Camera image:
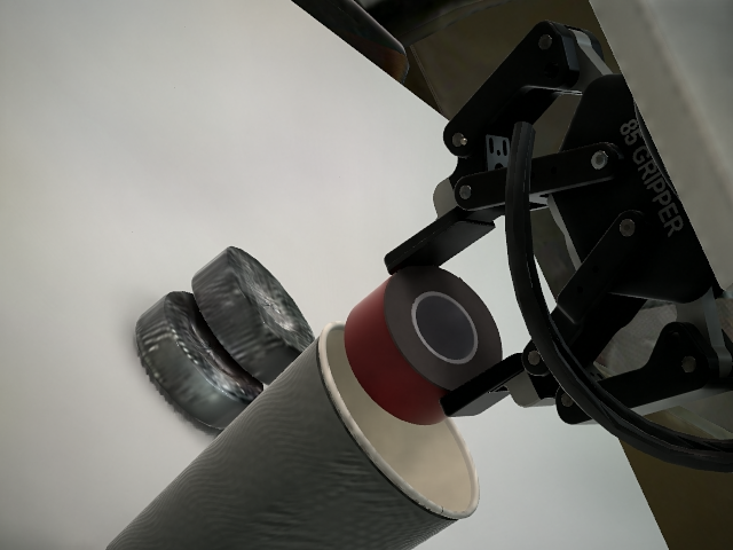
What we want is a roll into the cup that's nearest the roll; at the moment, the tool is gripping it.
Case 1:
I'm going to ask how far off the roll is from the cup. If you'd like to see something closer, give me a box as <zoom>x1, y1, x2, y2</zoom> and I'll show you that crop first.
<zoom>170, 130, 590, 550</zoom>
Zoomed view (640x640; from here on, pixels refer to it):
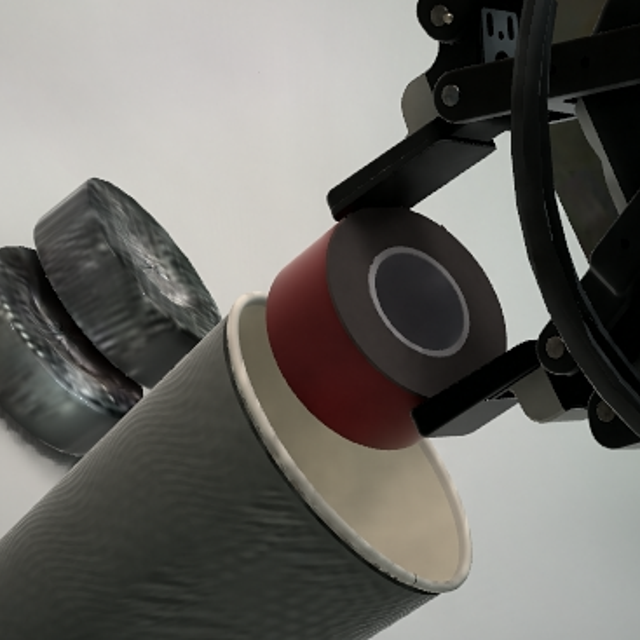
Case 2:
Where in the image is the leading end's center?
(356, 350)
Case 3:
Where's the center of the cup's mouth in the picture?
(352, 439)
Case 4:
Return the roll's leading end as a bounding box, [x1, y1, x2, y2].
[265, 254, 443, 450]
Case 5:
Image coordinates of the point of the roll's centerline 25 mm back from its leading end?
(418, 301)
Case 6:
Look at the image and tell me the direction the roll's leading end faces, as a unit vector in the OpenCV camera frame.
[-0.57, 0.48, 0.66]
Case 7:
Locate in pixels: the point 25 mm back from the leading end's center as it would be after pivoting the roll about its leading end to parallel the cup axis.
(433, 287)
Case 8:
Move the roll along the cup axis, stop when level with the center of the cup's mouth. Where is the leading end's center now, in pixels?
(302, 393)
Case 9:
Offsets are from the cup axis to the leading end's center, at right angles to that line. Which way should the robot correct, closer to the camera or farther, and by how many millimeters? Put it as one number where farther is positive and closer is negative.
+7 mm
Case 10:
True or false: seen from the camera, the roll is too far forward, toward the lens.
True
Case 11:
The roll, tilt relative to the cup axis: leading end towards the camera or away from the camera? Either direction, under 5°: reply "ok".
away
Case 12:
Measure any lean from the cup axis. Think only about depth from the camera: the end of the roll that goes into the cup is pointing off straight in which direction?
Away from the camera
